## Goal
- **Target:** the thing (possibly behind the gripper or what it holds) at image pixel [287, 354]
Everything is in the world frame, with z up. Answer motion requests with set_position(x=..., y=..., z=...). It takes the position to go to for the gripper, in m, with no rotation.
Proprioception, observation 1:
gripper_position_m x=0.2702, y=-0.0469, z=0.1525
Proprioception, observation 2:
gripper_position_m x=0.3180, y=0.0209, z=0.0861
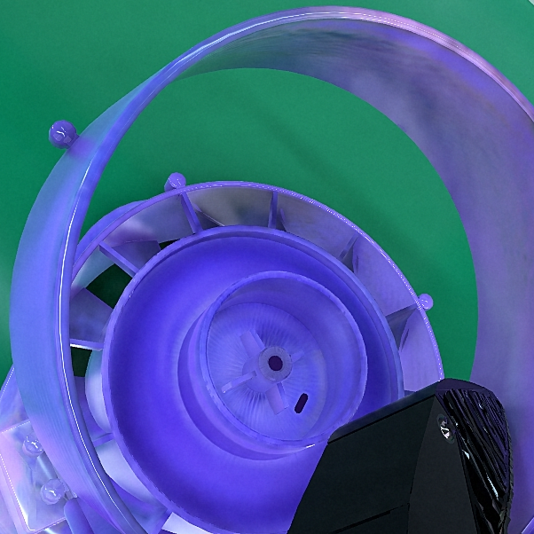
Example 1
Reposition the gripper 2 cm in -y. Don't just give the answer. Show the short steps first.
Now at x=0.3180, y=0.0209, z=0.0861
Move by x=0.0000, y=-0.0200, z=0.0000
x: 0.3180 + 0.0000 = 0.3180
y: 0.0209 - 0.0200 = 0.0009
z: 0.0861 + 0.0000 = 0.0861
Final answer: set_position(x=0.3180, y=0.0009, z=0.0861)
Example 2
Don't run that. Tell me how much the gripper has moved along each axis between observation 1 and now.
x=0.0478, y=0.0678, z=-0.0664
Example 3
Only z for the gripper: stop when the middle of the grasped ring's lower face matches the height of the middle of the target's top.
set_position(x=0.3180, y=0.0209, z=0.0662)
